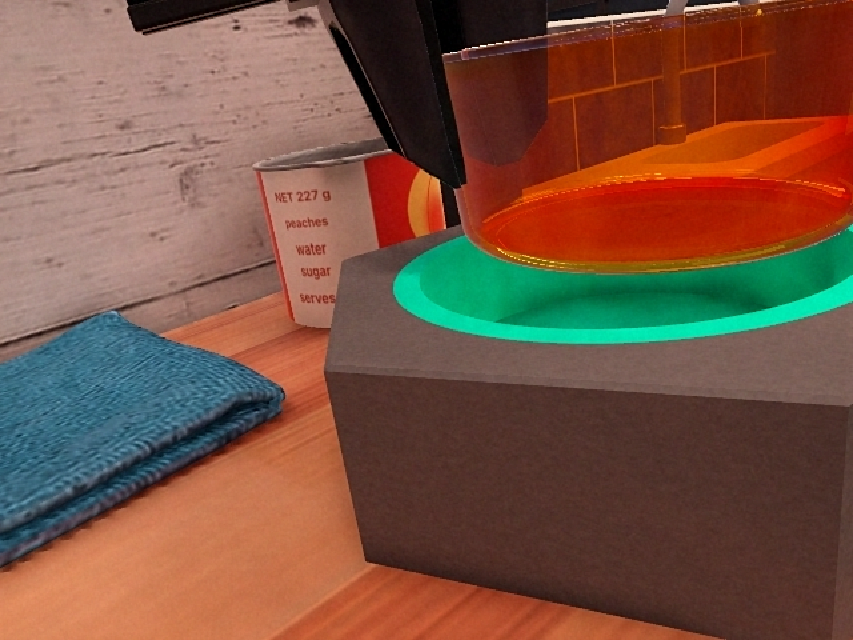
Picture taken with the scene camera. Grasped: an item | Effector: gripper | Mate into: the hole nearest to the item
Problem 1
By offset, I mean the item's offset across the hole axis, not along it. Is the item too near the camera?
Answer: No

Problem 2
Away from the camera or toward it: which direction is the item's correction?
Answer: Toward the camera.

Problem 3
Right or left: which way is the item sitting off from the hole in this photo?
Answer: right
